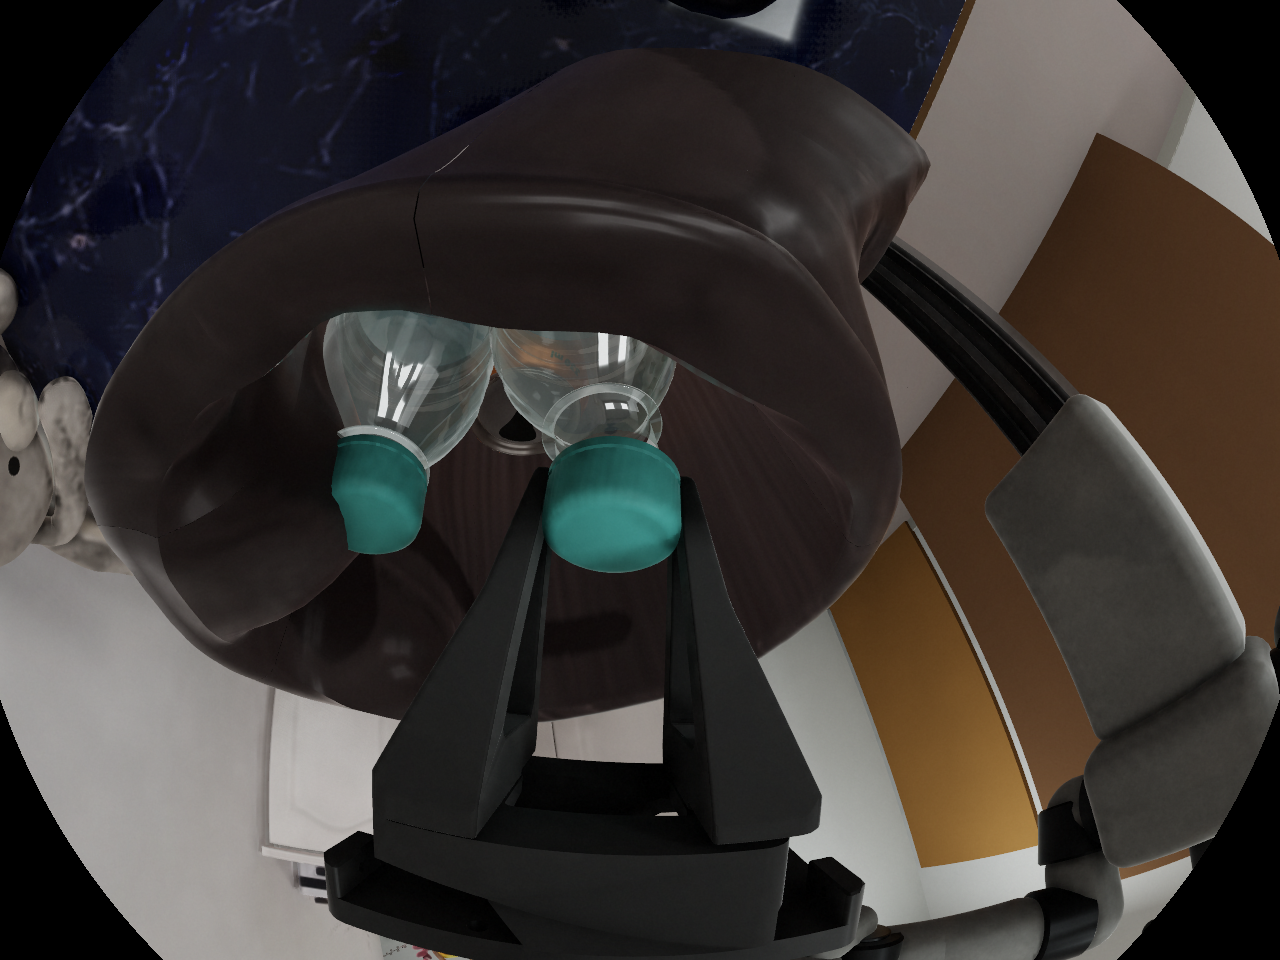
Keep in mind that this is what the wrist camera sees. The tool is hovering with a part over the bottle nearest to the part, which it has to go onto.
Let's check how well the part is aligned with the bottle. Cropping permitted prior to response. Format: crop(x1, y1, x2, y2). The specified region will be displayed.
crop(440, 260, 730, 550)
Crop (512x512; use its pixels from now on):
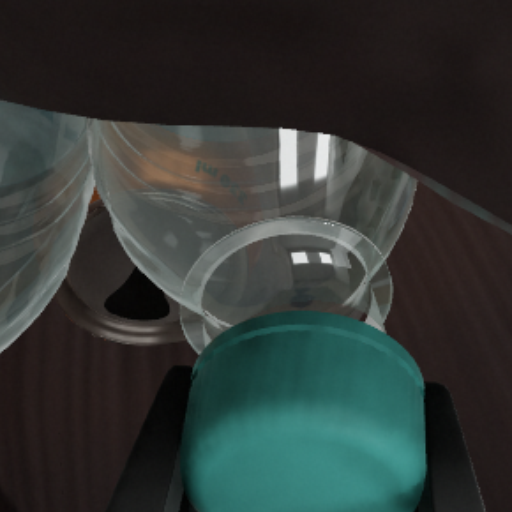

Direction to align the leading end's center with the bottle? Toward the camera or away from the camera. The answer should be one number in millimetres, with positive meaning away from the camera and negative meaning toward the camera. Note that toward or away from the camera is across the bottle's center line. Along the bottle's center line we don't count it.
0

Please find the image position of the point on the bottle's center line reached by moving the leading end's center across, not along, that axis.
[306, 395]

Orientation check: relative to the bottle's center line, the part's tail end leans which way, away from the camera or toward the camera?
toward

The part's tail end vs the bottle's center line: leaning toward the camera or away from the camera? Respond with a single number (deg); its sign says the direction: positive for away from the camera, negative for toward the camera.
-2

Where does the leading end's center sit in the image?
[307, 393]

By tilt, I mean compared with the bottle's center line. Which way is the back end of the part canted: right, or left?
It's canted left.

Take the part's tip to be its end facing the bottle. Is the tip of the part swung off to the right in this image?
Yes.

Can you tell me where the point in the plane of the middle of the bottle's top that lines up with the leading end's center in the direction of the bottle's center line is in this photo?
[289, 306]

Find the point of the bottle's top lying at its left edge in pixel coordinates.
[182, 331]

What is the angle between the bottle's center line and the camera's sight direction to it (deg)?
44°

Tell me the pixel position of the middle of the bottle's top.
[287, 308]

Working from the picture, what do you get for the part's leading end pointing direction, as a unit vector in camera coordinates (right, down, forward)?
[0.01, -0.76, 0.65]

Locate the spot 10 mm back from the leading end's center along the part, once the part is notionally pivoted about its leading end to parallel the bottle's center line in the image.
[319, 453]

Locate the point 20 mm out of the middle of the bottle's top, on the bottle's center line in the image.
[309, 412]

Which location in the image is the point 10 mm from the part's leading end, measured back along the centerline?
[303, 453]
